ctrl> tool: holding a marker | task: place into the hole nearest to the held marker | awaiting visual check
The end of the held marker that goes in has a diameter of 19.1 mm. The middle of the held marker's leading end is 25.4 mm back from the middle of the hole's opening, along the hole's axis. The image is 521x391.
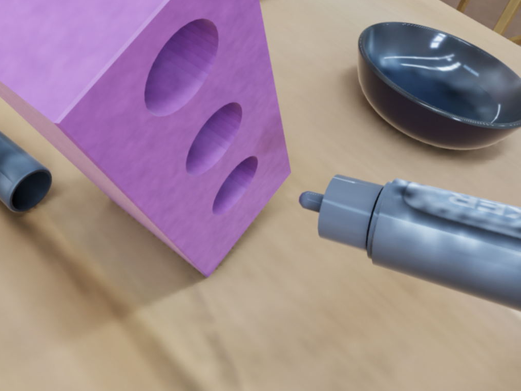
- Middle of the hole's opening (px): x=214, y=140
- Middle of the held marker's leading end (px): x=299, y=197
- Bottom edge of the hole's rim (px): x=190, y=175
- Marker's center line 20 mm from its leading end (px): x=387, y=222
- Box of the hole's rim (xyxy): [185, 102, 242, 176]
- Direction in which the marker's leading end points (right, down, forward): [-0.84, -0.21, 0.49]
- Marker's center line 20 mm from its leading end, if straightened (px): x=376, y=250
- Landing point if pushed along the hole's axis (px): x=214, y=139

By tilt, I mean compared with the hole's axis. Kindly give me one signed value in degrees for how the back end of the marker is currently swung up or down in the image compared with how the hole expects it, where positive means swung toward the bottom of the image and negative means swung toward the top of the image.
-18°

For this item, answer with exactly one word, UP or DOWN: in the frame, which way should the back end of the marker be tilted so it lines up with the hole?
DOWN

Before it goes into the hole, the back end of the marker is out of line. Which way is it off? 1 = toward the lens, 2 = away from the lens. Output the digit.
1

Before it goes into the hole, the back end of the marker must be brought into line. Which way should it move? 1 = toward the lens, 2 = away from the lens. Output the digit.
2
